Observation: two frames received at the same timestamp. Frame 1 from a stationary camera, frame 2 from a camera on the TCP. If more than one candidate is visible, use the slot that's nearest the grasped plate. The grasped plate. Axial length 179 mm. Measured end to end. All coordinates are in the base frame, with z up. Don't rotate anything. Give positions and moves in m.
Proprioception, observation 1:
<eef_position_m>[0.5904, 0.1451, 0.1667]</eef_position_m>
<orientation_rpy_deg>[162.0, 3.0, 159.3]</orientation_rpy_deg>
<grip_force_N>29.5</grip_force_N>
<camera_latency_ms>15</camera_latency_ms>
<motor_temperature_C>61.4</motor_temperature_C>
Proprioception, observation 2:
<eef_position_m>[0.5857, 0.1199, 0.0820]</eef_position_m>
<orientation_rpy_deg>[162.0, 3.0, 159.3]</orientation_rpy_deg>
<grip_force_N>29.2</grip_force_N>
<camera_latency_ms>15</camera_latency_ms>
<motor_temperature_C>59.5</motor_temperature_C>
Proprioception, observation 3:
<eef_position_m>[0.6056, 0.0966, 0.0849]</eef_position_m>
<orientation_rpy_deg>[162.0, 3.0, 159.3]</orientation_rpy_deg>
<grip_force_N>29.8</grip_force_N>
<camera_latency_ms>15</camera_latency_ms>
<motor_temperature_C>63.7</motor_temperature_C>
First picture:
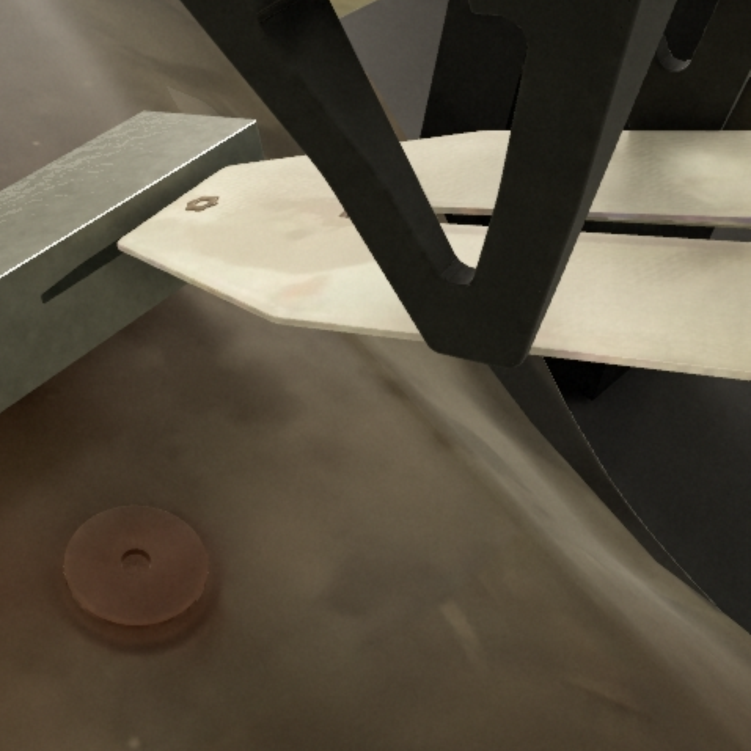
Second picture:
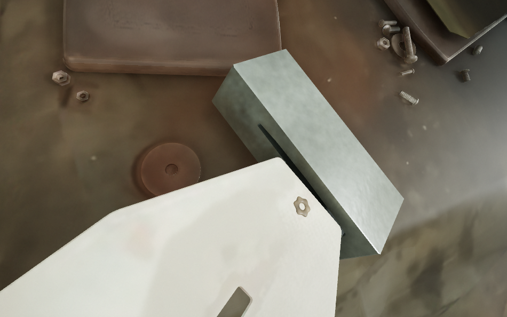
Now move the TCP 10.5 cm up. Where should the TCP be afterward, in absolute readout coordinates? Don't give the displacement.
[0.6056, 0.0966, 0.1899]
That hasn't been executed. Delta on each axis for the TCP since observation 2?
[0.0199, -0.0233, 0.0029]
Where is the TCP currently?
[0.6056, 0.0966, 0.0849]
